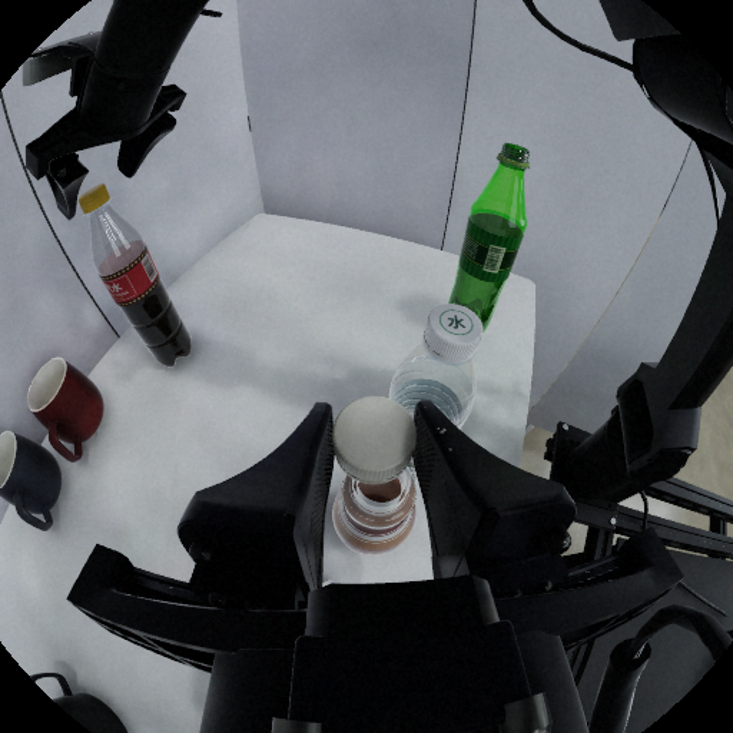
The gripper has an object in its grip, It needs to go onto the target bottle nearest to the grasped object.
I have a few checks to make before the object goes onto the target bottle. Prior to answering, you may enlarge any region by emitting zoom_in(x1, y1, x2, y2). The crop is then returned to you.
zoom_in(290, 360, 450, 520)
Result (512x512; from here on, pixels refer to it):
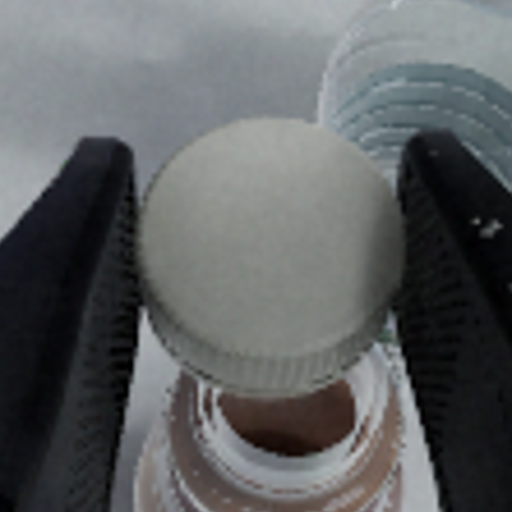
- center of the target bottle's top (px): [293, 380]
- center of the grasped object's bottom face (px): [267, 280]
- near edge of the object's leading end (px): [248, 398]
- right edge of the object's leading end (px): [391, 295]
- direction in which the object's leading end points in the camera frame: [-0.01, 0.59, 0.81]
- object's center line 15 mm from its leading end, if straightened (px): [271, 231]
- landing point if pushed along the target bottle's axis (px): [264, 308]

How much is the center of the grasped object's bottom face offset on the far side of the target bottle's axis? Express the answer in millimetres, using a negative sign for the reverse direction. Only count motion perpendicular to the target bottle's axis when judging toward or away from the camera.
+9.6

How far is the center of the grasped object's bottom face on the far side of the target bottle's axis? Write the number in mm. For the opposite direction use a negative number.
+9.6
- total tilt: 0°
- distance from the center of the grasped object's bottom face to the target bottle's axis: 11.0 mm
